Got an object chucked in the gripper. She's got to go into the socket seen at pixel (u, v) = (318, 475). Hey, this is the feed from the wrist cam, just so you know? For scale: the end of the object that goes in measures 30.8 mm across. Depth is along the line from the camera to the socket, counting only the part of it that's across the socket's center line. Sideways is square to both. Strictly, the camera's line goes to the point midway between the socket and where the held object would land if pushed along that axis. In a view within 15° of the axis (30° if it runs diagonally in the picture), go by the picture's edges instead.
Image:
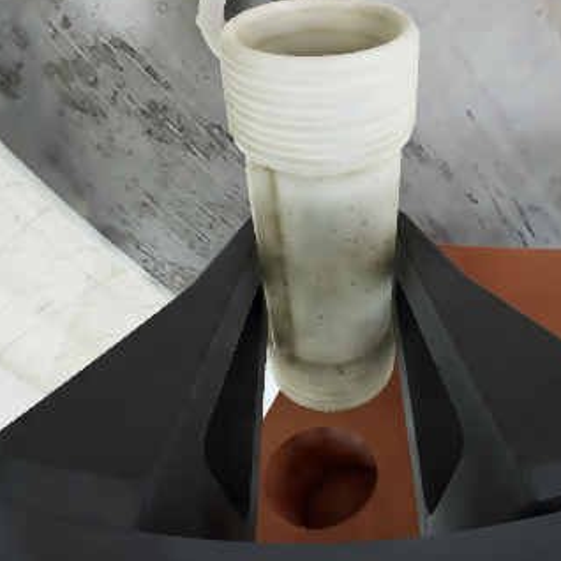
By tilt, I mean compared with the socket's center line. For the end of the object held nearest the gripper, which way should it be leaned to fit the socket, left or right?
left

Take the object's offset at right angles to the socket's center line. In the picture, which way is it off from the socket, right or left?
right

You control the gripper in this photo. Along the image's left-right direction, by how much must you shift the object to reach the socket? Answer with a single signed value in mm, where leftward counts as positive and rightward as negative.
+20.7 mm

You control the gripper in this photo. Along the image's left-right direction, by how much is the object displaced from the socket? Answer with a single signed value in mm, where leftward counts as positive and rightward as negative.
-20.7 mm

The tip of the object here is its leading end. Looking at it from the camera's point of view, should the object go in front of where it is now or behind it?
front

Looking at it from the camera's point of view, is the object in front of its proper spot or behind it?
behind

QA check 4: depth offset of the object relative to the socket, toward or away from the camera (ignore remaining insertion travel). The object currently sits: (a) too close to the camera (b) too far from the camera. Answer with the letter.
b

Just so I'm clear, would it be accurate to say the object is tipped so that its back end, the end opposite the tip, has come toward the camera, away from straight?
Yes

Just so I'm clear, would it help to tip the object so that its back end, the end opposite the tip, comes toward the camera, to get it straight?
No
